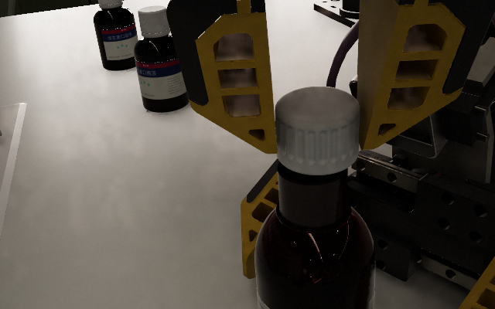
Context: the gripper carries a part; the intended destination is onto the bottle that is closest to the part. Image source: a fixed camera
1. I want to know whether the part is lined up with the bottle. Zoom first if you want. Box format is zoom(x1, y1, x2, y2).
zoom(250, 90, 380, 220)
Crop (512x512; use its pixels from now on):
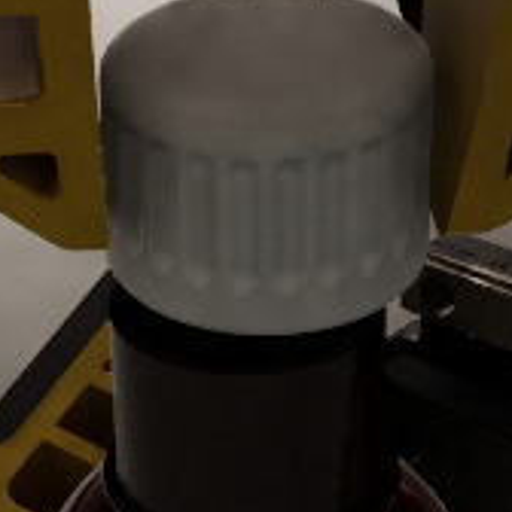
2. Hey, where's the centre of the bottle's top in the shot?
(246, 302)
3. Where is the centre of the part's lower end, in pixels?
(265, 241)
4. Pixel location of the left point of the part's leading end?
(104, 242)
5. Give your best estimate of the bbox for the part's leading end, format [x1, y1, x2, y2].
[104, 157, 427, 336]
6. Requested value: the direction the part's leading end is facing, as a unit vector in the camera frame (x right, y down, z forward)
[0.07, 0.83, 0.56]
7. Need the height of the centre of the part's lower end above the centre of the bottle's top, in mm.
4.8 mm
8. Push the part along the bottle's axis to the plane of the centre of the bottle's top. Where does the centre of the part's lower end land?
(265, 286)
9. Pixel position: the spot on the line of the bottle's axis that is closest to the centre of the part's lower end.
(245, 256)
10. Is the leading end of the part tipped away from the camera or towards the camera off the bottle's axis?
away
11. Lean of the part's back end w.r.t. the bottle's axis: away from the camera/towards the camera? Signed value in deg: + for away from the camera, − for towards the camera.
-5
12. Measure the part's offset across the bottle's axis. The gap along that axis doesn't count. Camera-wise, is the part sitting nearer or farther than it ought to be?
farther
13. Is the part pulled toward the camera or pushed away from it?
pushed
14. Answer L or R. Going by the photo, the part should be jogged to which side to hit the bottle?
L
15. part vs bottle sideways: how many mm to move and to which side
1.8 mm, left
